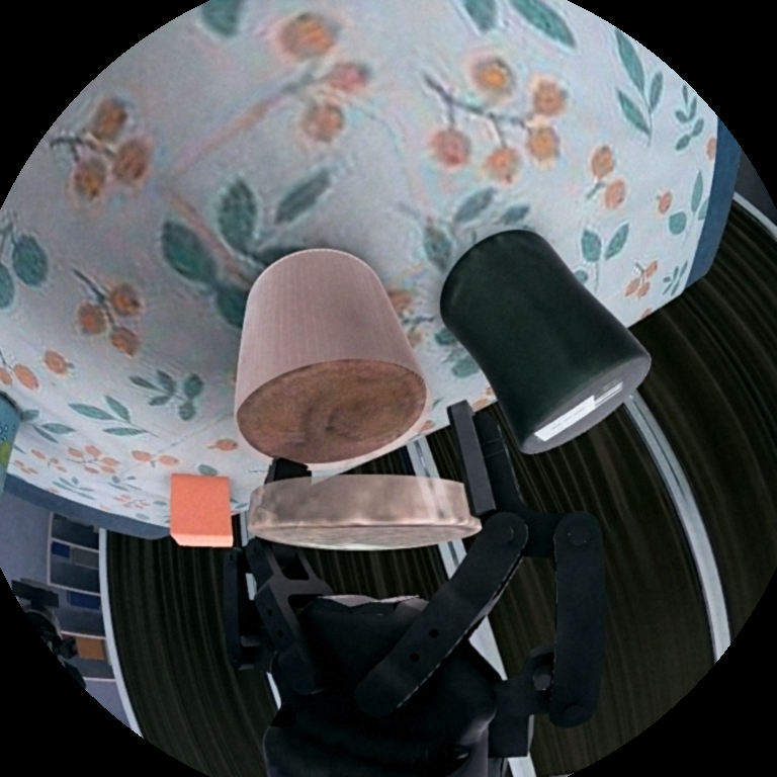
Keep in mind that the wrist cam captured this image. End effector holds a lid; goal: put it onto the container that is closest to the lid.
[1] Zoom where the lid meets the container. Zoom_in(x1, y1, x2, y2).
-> zoom_in(200, 280, 590, 670)
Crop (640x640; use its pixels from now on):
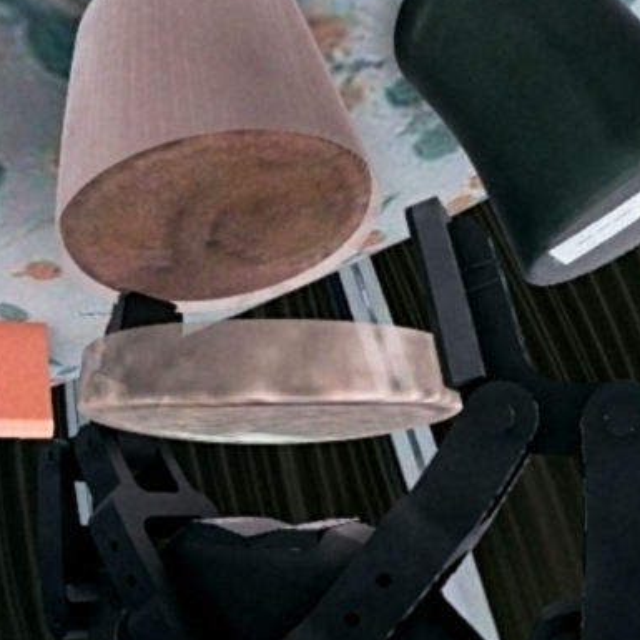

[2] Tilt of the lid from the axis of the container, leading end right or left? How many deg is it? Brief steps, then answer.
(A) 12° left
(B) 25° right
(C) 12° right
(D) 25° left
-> Leading end at (269, 377)
10 mm back along its center line: (270, 421)
If it were straight, that would be at (280, 420)
The difference has a component of 10.0 px left
At about 4.66 px/mm, that's 10.0 / 4.66 = 2.1 mm
Its rear end leans asin(2.1 / 10) = 12° that way, so its leading end points right
Answer: C

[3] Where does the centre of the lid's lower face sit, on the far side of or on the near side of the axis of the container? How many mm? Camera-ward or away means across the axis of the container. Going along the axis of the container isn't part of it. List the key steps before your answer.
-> Leading end at (269, 377), container at (221, 236)
Gap along the axis ≈ 33.4 mm
Pushed straight on, it lands at (239, 249)
Its miss has a component of 15.9 px to the far side
Scale that way ≈ 2.02 px/mm
Offset = 15.9 / 2.02 = 7.9 mm
Answer: far side, 7.9 mm
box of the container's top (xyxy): [62, 126, 371, 302]
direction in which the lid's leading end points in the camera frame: [-0.04, -0.81, 0.58]
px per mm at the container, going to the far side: 2.1
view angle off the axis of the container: 60°
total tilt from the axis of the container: 12°
